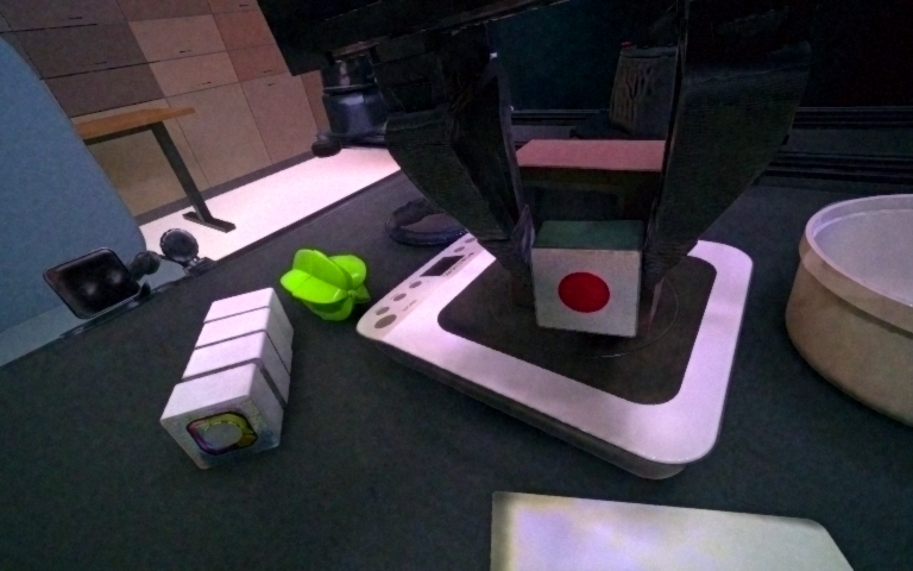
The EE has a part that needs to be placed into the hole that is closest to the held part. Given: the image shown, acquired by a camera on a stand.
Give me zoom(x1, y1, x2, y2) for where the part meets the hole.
zoom(400, 70, 710, 380)
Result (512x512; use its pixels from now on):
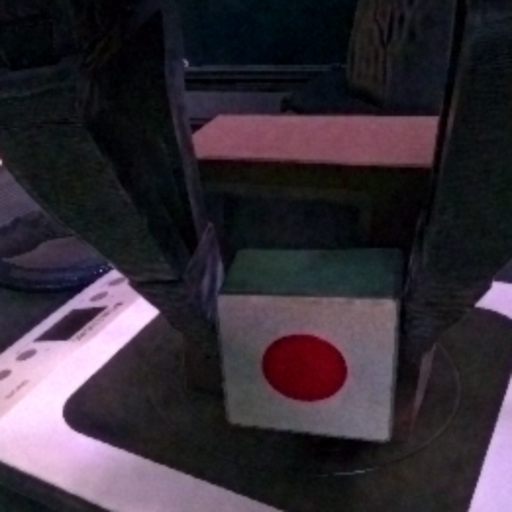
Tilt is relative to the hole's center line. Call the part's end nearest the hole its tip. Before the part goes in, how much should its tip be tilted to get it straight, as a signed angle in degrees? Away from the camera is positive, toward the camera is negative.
-3°
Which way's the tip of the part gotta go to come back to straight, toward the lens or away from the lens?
Toward
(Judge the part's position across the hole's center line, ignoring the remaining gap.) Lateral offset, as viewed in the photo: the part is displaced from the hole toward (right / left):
Right
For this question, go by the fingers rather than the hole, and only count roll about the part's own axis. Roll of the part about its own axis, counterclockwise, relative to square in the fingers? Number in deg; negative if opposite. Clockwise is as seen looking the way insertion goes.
-1
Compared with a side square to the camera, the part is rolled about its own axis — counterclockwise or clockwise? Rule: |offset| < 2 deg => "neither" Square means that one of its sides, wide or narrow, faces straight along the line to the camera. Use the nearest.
counterclockwise
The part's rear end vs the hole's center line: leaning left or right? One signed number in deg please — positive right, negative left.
8
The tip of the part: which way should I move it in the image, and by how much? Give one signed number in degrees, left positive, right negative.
-8°
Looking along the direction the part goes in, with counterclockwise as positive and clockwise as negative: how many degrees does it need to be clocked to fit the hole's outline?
-3°
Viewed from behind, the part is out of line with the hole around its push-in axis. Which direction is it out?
Counterclockwise
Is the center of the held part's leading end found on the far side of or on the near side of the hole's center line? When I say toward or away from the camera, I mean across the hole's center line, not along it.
far side
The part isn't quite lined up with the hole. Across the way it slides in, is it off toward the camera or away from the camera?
away
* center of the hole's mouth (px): [275, 269]
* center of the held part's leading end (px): [316, 317]
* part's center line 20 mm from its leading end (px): [304, 364]
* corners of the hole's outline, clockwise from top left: [201, 190], [360, 201], [348, 347], [208, 322]
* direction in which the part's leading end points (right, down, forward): [0.39, -0.56, 0.73]
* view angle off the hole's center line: 33 deg
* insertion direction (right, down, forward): [0.52, -0.53, 0.67]
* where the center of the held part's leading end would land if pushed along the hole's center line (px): [321, 309]
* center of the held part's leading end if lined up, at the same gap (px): [269, 277]
